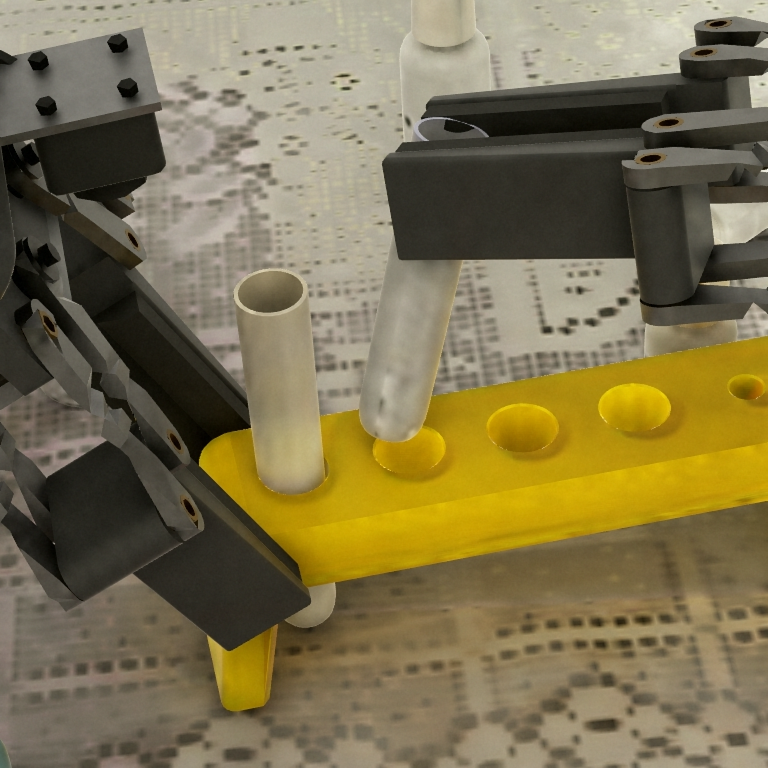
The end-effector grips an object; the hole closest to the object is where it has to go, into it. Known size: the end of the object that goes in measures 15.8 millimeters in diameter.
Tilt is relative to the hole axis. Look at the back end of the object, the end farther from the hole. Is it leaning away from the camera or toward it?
Away
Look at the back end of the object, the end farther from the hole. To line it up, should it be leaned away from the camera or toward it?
Toward it
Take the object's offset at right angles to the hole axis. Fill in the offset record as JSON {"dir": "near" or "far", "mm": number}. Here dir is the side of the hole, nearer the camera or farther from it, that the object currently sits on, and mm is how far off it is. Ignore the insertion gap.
{"dir": "far", "mm": 0.9}
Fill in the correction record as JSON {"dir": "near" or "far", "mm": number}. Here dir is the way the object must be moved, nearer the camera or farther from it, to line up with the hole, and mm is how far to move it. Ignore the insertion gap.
{"dir": "near", "mm": 0.9}
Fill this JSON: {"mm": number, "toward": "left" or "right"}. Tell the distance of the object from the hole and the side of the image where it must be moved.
{"mm": 4.6, "toward": "right"}
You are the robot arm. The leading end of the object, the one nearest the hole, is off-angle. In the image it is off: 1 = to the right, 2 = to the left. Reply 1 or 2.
2
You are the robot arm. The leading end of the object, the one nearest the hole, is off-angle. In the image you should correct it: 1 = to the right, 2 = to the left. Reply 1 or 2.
1
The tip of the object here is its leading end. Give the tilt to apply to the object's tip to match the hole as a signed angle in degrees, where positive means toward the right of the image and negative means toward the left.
+13°
